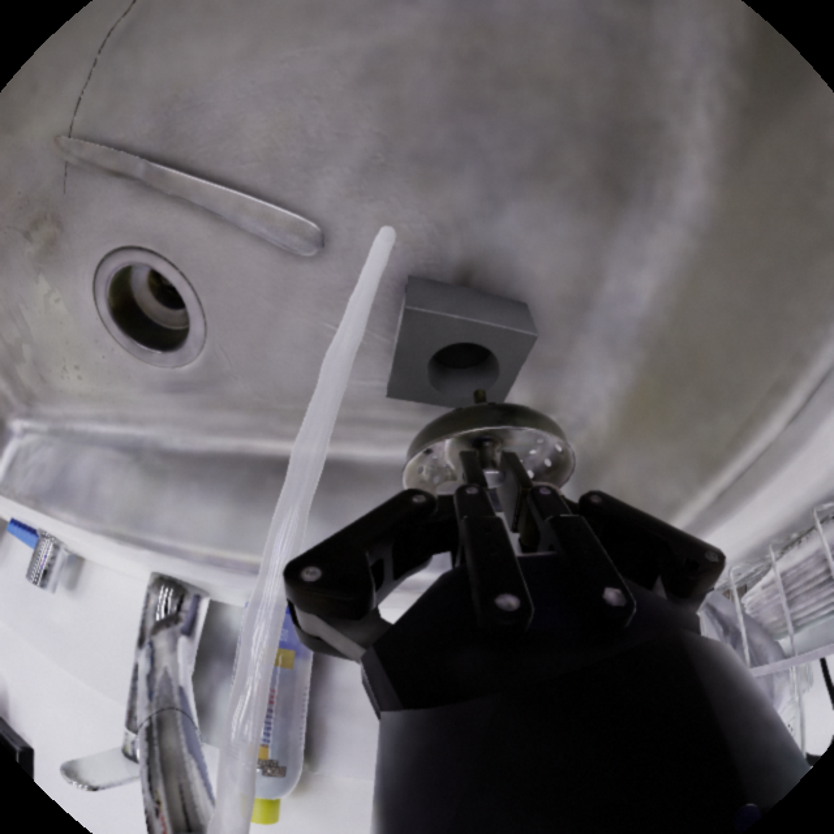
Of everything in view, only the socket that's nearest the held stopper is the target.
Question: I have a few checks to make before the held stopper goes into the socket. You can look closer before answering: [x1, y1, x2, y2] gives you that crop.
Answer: [330, 280, 580, 530]
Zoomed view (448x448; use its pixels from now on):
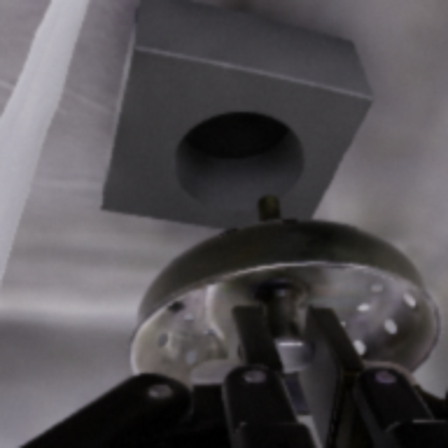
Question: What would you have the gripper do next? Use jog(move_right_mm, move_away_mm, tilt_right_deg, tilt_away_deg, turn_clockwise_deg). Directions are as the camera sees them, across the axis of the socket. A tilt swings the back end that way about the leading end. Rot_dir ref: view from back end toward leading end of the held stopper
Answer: jog(-7.6, 1.0, 0, -4, 0)
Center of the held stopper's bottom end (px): (268, 200)
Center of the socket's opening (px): (239, 164)
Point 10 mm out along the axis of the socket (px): (241, 186)
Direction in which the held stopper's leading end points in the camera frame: [0.01, -0.79, 0.61]
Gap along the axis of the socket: 18.2 mm
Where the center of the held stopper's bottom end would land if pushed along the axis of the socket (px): (263, 159)
